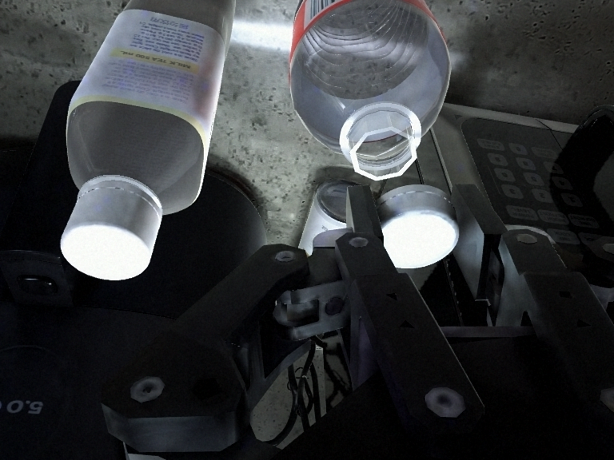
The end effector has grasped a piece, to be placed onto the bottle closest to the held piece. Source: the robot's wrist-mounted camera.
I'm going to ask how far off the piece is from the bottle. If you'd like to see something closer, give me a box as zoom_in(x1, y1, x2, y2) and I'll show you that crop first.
zoom_in(270, 70, 490, 290)
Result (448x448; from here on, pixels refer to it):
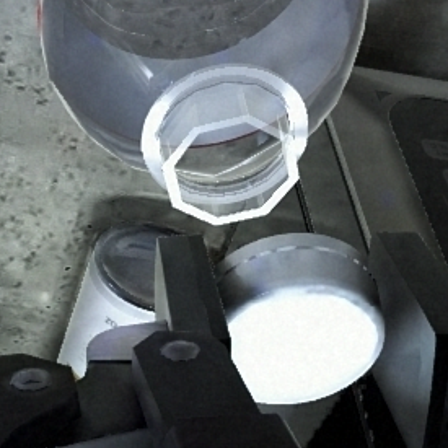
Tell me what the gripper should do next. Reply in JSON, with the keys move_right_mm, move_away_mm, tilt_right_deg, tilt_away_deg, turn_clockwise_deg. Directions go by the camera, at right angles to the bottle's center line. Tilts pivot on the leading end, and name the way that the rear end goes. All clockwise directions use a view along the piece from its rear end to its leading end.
{"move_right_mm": -3.8, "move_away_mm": -11.1, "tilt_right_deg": 1, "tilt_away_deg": 0, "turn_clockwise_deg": 0}
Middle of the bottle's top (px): [232, 172]
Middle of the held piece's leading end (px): [284, 298]
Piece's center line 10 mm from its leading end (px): [294, 343]
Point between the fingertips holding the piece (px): [280, 287]
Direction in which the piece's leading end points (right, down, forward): [-0.01, -0.72, 0.70]
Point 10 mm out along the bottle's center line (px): [240, 211]
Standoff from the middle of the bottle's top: 20.4 mm
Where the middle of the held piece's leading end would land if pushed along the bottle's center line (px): [265, 216]
